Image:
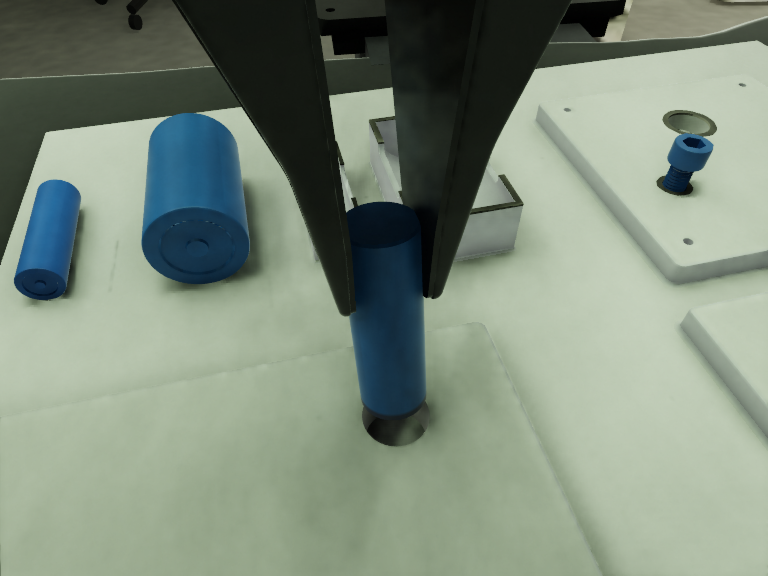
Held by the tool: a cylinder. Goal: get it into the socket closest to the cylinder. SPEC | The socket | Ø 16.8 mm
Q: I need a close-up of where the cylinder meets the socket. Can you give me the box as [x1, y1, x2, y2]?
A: [230, 160, 600, 530]
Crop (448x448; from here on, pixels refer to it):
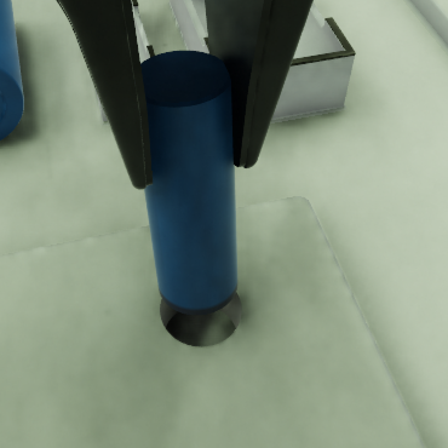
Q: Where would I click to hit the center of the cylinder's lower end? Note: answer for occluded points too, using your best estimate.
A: [198, 284]
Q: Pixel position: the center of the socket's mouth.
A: [200, 308]
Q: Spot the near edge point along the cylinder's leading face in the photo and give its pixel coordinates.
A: [197, 316]
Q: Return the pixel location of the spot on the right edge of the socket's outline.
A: [241, 308]
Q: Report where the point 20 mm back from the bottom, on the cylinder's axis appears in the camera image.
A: [192, 213]
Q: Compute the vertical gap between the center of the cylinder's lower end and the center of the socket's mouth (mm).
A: 6
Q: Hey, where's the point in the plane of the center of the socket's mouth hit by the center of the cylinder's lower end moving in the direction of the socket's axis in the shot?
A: [198, 299]
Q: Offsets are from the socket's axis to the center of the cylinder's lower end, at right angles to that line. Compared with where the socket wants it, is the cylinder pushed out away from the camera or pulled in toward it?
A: Pushed out
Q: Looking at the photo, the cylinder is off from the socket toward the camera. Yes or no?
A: No
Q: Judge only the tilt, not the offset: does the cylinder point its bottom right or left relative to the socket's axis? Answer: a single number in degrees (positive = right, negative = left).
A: 3.0
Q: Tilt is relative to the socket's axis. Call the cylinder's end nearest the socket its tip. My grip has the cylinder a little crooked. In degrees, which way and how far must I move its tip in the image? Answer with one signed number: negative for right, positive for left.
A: 3.0°
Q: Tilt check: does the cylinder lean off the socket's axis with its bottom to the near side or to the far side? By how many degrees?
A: 8.5° to the near side
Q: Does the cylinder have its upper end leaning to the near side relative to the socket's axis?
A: No
